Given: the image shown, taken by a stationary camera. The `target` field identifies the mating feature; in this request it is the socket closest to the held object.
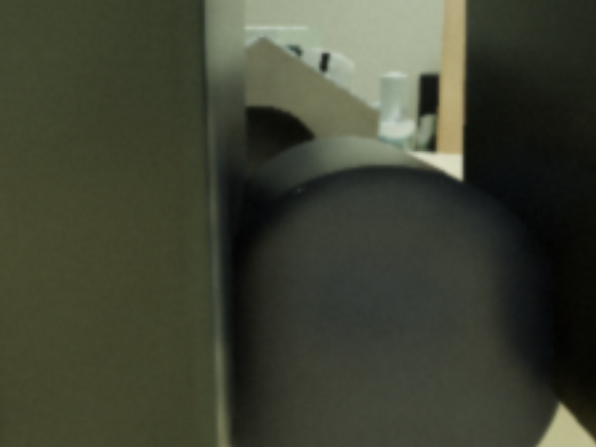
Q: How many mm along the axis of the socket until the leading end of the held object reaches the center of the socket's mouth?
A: Unclear from nearly end-on: roughly 34 to 45 mm. A side view would settle it.
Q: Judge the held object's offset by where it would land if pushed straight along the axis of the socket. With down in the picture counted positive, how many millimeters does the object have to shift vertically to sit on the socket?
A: 3.5 mm
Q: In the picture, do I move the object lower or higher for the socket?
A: Move it lower in the picture.
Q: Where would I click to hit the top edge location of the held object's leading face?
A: [344, 135]
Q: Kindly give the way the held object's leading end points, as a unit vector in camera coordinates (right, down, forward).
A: [0.03, -0.10, 0.99]
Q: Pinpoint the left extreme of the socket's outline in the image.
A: [190, 172]
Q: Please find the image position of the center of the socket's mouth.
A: [257, 173]
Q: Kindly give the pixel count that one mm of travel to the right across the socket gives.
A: 8.1
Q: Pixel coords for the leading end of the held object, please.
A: [342, 262]
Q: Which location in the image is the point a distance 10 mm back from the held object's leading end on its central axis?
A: [366, 317]
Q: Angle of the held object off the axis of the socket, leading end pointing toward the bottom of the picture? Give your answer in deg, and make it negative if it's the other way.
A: 5.1
